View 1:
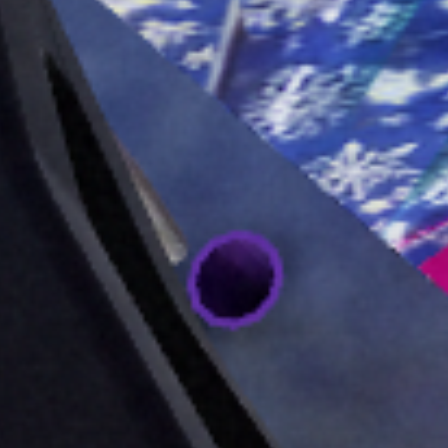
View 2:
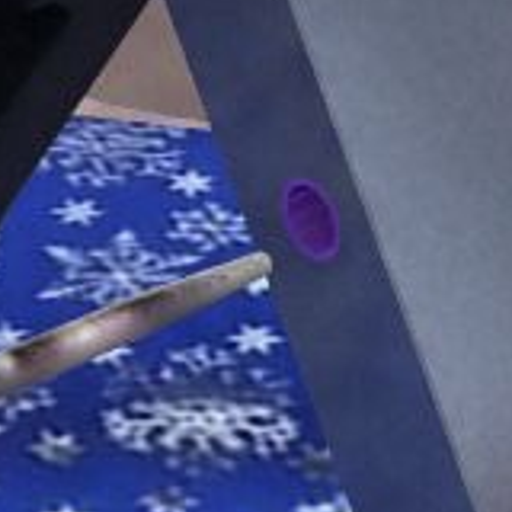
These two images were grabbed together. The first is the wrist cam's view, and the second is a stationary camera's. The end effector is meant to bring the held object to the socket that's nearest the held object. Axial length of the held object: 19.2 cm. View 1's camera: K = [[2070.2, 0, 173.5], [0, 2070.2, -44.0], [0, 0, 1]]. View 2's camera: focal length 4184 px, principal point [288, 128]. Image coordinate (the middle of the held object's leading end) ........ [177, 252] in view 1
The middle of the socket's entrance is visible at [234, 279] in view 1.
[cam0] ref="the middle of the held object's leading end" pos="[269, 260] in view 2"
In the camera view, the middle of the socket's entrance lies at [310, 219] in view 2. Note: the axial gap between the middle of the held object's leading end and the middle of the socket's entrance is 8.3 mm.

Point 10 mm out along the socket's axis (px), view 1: [199, 245]
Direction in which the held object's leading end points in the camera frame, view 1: [0.31, 0.49, 0.81]
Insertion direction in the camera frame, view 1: [0.36, 0.45, 0.82]
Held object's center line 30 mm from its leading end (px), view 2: [40, 358]
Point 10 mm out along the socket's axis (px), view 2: [241, 249]
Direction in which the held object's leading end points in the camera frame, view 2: [0.79, -0.32, 0.52]
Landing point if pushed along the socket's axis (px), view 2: [327, 235]
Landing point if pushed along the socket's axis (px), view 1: [207, 280]
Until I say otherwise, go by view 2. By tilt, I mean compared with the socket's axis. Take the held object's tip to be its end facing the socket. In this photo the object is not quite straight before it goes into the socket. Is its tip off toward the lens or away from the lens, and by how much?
Toward the lens, 4°
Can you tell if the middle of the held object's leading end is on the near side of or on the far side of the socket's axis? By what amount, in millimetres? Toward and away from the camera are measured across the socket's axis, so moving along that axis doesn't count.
Near side, 1.6 mm
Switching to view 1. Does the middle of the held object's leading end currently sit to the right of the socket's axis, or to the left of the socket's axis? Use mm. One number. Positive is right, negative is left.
-2.8
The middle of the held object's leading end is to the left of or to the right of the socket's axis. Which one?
Left
